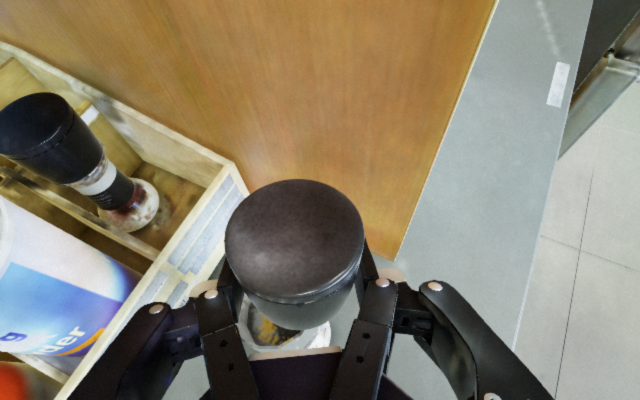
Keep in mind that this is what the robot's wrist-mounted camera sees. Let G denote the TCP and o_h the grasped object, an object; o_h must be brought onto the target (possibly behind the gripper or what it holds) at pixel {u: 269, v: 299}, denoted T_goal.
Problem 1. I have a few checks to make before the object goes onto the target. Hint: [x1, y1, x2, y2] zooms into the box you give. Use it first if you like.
[140, 100, 440, 400]
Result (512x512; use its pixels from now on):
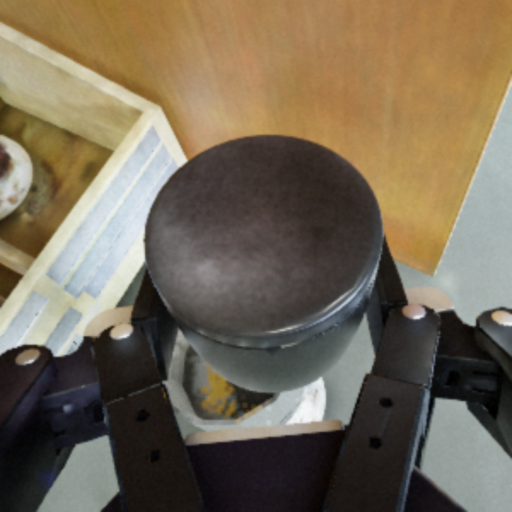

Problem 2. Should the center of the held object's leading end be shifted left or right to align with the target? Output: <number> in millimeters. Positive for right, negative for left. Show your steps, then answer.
Lower end at (274, 310), target at (220, 341)
Gap along the axis ≈ 6.7 mm
Pushed straight on, it lands at (277, 315)
Its miss has a component of 55.3 px right
Scale that way ≈ 3.13 px/mm
Offset = 55.3 / 3.13 = 17.7 mm
=> -17.7

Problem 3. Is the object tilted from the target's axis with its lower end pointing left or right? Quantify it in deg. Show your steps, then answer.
Lower end at (274, 310)
50 mm back along its center line: (262, 220)
If it were straight, that would be at (251, 253)
The difference has a component of 9.3 px right
At about 4.15 px/mm, that's 9.3 / 4.15 = 2.2 mm
Its rear end leans asin(2.2 / 50) = 3° that way, so its lower end points left
=> left, 3°

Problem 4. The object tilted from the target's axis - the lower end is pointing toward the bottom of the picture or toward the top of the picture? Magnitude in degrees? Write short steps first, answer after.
Lower end at (274, 310)
50 mm back along its center line: (262, 220)
If it were straight, that would be at (251, 253)
The difference has a component of 34.9 px toward the top of the picture
At about 3.9 px/mm, that's 34.9 / 3.9 = 8.9 mm
Its rear end leans asin(8.9 / 50) = 10° that way, so its lower end points toward the bottom of the picture
=> down, 10°

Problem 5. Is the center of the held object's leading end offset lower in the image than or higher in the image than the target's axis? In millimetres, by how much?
higher, 7.7 mm

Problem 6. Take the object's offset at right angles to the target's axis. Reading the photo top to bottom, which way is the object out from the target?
Toward the top

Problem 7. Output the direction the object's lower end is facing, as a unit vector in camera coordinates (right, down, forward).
[0.02, 0.62, 0.78]

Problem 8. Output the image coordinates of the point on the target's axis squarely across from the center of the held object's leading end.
(216, 336)
